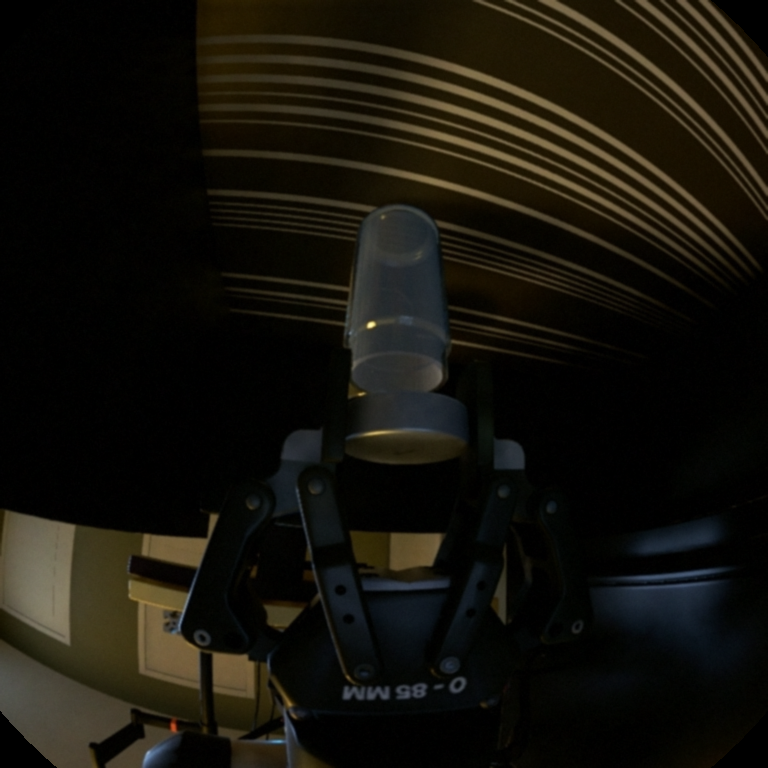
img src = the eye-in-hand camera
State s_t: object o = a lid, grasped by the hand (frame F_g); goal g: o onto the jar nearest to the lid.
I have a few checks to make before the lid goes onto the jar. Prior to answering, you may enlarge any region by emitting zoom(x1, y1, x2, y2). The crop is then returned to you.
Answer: zoom(280, 280, 530, 530)
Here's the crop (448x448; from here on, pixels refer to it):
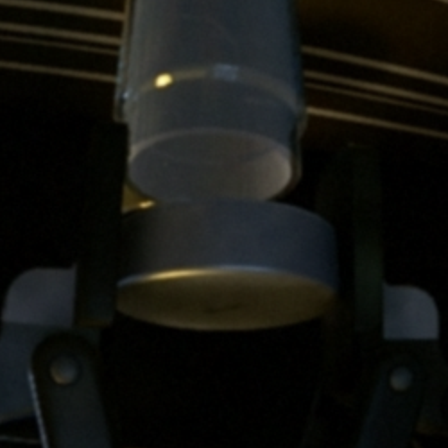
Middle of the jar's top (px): (210, 130)
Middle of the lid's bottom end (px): (223, 242)
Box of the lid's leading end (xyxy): [111, 197, 336, 275]
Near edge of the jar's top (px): (209, 73)
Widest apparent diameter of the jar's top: 189 px
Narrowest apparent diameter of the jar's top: 99 px
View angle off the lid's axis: 70 degrees
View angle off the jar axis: 58 degrees
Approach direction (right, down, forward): [0.03, -0.90, 0.44]
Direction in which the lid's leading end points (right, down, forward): [0.03, -0.91, 0.42]
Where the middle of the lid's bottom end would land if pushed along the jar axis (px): (224, 122)
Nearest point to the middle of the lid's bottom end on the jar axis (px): (208, 248)
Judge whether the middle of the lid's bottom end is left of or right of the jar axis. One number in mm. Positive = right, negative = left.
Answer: 3
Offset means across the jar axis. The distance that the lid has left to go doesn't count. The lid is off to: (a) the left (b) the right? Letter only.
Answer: b
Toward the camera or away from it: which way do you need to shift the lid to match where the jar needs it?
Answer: Away
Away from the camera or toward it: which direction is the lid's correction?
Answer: Away from the camera.
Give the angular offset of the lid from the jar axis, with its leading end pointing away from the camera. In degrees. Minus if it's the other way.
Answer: -1
